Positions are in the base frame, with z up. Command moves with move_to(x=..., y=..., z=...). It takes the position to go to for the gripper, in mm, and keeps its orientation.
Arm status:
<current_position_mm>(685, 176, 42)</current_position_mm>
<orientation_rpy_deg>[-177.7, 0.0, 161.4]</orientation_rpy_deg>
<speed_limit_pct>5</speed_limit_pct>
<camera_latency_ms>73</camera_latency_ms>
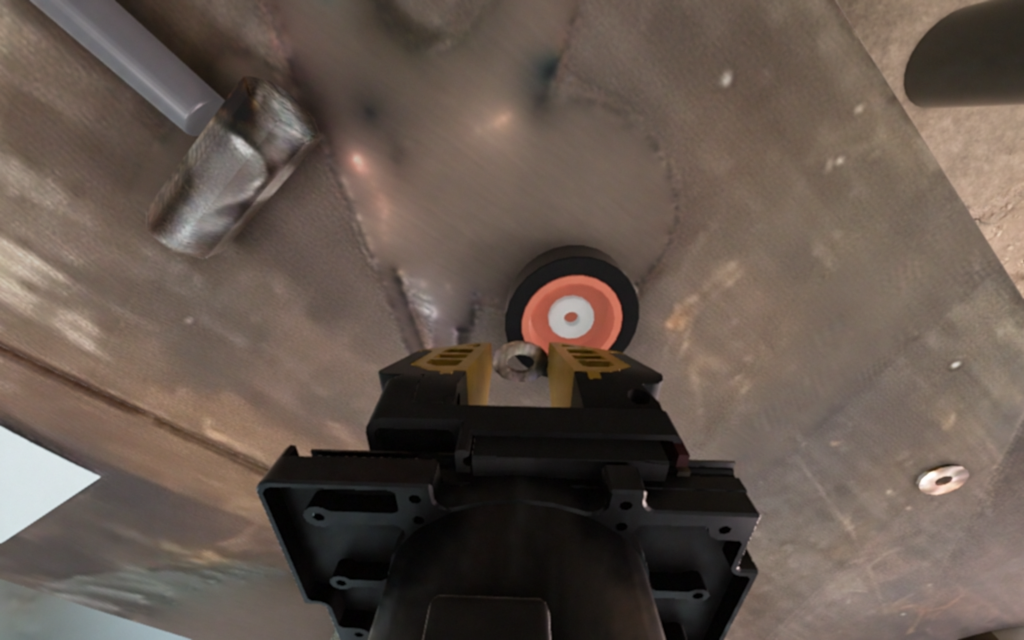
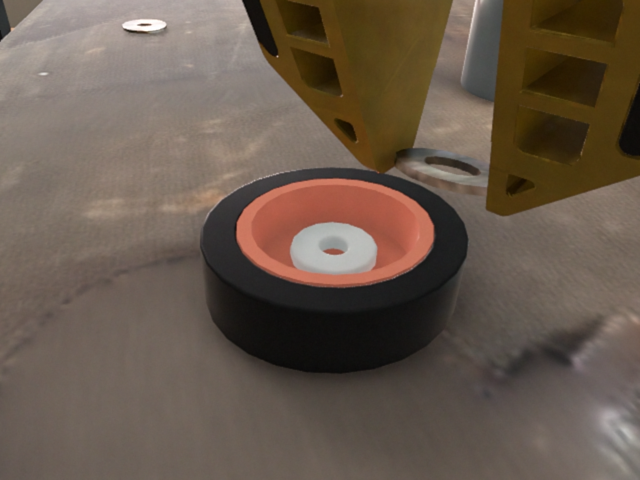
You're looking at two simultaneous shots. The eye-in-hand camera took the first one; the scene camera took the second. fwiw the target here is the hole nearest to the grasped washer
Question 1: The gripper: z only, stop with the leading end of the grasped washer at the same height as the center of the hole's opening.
move_to(x=685, y=176, z=21)
